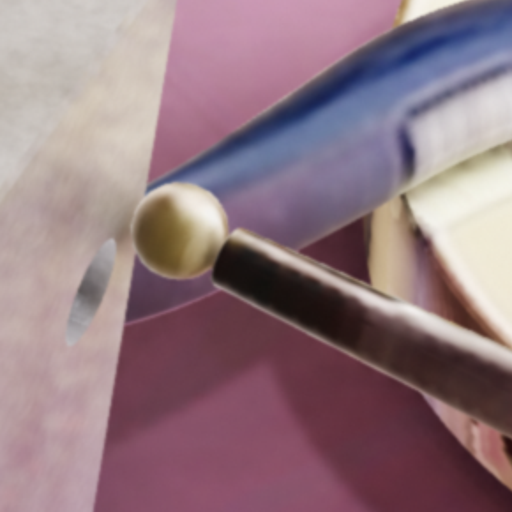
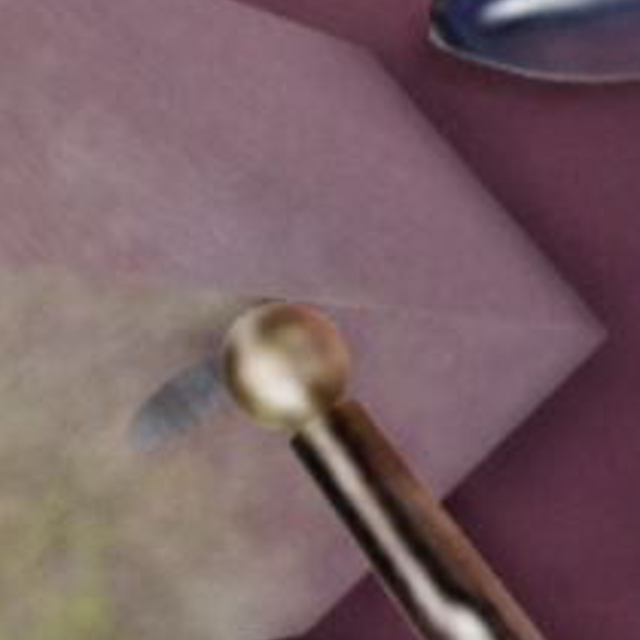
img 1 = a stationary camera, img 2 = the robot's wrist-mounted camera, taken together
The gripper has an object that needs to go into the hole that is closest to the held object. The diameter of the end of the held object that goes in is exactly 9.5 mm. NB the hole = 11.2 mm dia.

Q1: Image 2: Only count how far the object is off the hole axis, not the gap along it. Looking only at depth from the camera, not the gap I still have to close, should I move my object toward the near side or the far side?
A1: Toward the far side.
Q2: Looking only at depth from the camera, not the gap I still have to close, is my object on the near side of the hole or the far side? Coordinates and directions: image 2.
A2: It's on the near side.
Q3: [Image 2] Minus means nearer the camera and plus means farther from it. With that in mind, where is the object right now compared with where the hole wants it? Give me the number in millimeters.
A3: -7 mm
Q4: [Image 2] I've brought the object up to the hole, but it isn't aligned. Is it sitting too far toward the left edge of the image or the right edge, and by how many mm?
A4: The right edge, 8 mm
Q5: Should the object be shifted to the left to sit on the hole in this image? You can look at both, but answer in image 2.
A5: Yes
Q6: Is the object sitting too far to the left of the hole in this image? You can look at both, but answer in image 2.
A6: No
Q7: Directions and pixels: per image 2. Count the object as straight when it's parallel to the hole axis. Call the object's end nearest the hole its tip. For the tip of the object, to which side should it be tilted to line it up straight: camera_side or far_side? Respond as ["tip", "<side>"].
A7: ["tip", "far_side"]
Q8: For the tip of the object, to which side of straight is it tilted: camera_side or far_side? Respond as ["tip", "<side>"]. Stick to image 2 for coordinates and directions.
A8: ["tip", "camera_side"]
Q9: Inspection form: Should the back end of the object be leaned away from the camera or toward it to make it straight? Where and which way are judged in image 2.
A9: The back end should be leaned 3° toward the camera.
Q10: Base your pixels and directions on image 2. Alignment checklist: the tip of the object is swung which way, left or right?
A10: right
